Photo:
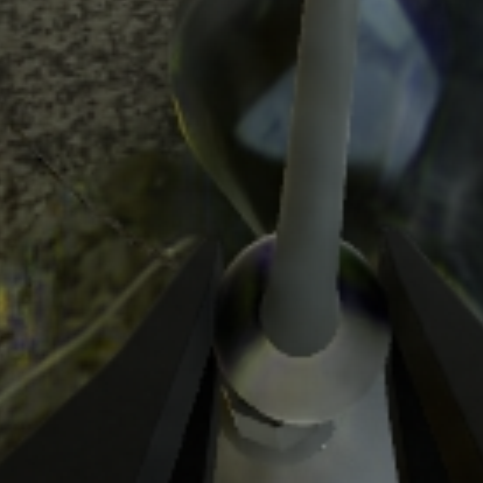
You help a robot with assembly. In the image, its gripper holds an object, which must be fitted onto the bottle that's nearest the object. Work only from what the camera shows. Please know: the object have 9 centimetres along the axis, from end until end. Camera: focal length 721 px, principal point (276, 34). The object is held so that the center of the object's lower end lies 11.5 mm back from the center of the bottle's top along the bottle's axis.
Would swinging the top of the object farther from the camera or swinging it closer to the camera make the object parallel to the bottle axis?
Farther
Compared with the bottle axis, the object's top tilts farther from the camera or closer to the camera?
Closer
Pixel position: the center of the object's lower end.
(302, 336)
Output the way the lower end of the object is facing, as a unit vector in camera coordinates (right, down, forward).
[0.04, 0.49, 0.87]
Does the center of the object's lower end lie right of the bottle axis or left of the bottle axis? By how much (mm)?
Right, 5.1 mm
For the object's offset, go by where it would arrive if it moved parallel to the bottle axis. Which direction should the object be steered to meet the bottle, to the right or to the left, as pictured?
It should be steered to the left.
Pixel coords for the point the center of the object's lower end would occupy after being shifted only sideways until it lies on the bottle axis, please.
(270, 339)
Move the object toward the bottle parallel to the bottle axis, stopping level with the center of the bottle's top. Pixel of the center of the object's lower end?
(303, 361)
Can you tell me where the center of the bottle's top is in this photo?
(274, 364)
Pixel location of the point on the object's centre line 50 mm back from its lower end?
(297, 274)
